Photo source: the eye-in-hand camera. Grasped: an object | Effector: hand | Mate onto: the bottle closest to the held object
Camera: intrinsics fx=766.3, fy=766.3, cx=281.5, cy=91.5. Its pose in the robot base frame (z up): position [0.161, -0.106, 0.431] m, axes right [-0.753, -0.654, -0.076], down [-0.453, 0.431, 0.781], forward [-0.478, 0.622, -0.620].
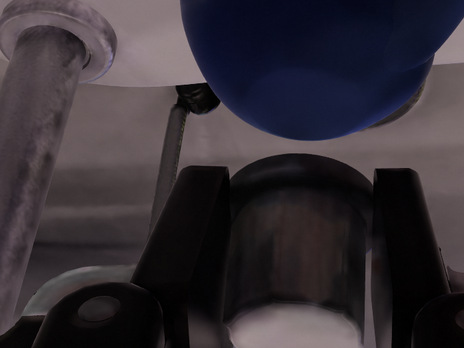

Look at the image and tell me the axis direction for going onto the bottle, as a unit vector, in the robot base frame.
[0.00, 0.00, -1.00]

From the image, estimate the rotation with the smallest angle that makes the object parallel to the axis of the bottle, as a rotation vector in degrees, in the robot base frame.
[-7, -5, 0]

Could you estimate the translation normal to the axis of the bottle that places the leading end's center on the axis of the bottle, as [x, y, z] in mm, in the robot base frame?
[-3.3, 4.2, 0.0]

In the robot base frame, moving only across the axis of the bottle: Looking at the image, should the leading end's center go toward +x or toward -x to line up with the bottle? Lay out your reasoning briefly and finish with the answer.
Move to the right ≈ -0.2 mm, along [-0.77, -0.64, 0.00]
Move further from the camera ≈ 5.3 mm, along [-0.64, 0.77, 0.00]
x: -0.2 × -0.77 + 5.3 × -0.64 = -3.2 mm
Answer: -x

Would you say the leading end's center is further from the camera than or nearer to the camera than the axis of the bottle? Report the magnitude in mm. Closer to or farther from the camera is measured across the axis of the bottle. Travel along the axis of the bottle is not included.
Nearer, 5.3 mm

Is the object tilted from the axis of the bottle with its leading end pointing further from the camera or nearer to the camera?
Further

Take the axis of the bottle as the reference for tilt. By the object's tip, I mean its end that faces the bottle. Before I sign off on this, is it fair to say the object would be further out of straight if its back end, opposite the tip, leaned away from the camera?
No

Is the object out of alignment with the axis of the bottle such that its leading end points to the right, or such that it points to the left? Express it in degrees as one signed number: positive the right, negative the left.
-1
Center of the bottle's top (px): (306, 105)
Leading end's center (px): (300, 205)
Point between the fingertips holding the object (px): (299, 223)
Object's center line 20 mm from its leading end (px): (295, 314)
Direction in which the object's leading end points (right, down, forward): [0.06, -0.68, 0.73]
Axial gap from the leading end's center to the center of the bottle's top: 24.7 mm
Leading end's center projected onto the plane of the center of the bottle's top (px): (309, 88)
